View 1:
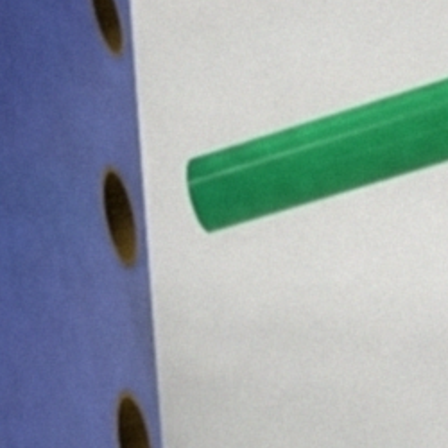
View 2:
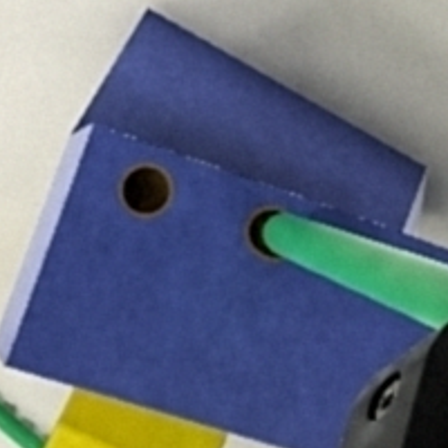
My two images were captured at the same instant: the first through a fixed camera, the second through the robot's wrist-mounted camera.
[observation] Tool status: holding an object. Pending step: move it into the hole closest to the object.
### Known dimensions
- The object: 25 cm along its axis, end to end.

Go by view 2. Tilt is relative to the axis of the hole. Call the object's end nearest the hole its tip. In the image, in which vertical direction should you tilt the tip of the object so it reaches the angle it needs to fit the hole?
Down
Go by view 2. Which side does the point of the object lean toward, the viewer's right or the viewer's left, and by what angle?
The viewer's right, 2°
